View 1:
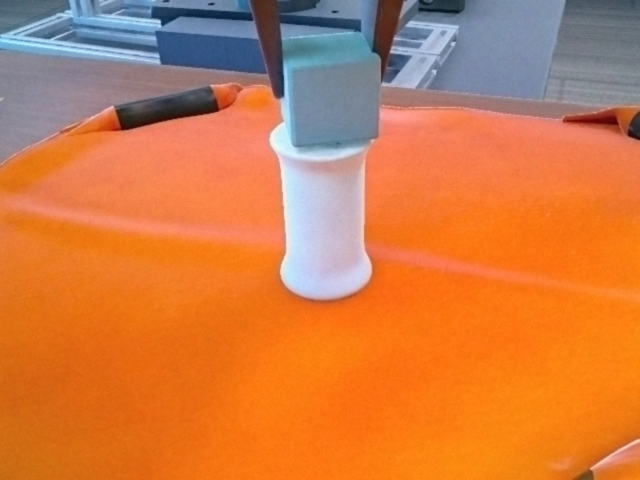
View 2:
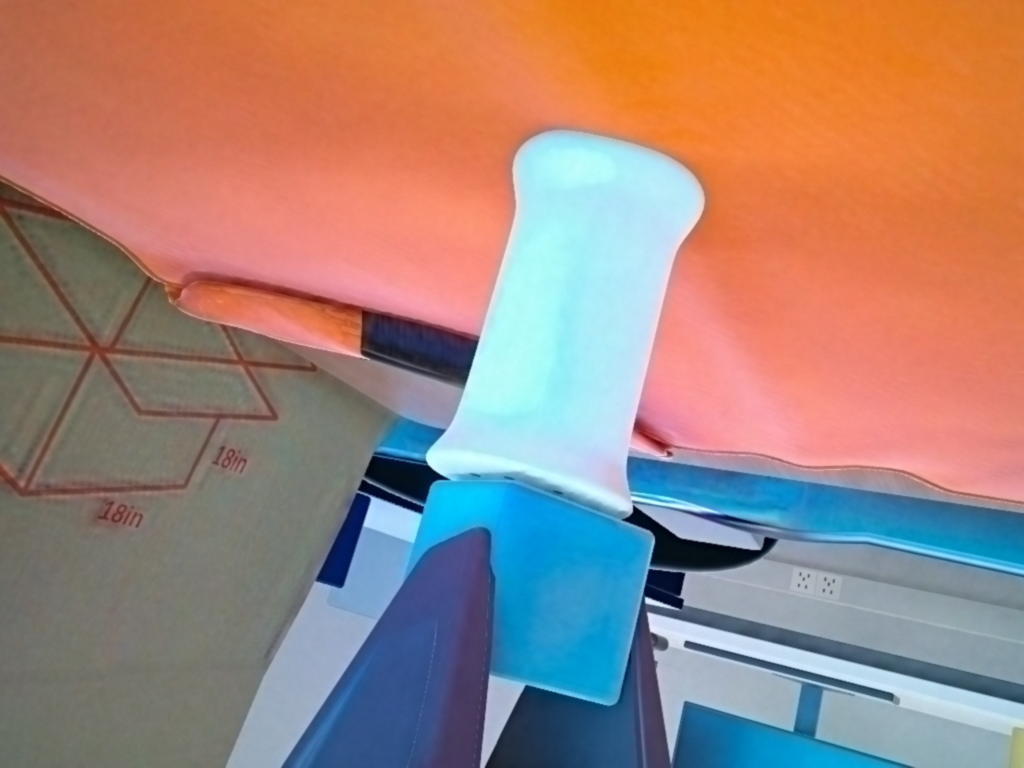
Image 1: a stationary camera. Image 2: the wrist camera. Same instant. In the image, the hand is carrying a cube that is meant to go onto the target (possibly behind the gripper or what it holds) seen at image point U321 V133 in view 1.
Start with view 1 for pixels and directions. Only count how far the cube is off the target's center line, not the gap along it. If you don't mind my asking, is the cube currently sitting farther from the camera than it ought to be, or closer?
farther

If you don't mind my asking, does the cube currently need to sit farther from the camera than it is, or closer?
closer

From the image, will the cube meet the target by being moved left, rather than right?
Yes

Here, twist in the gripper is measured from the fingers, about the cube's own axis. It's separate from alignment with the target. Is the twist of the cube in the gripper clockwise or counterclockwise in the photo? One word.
counterclockwise

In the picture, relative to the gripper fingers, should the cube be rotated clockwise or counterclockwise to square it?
It should be rotated clockwise.
